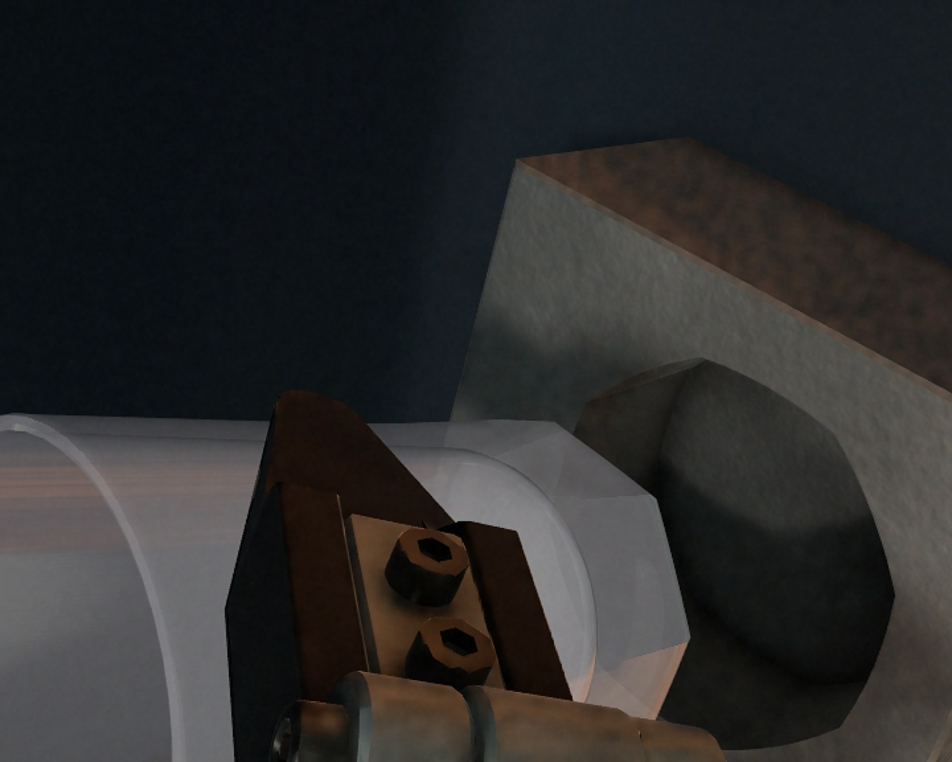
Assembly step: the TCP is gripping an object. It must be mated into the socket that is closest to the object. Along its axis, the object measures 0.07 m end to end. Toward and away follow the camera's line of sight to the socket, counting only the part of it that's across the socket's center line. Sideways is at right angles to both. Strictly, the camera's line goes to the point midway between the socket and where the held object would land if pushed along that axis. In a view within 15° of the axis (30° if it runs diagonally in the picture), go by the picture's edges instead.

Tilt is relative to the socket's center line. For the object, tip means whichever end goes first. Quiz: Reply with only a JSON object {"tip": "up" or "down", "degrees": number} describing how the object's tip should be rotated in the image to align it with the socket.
{"tip": "up", "degrees": 10}
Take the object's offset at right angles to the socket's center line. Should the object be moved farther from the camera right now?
No
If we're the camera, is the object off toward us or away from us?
away from us
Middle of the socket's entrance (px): (708, 558)
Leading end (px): (560, 599)
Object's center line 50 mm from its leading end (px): (209, 667)
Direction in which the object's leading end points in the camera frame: [0.68, -0.03, 0.73]
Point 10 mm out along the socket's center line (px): (656, 584)
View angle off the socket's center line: 39°
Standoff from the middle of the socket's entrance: 3.1 mm
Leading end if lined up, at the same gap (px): (692, 566)
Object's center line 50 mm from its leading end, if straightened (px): (234, 754)
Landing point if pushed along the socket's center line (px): (576, 591)
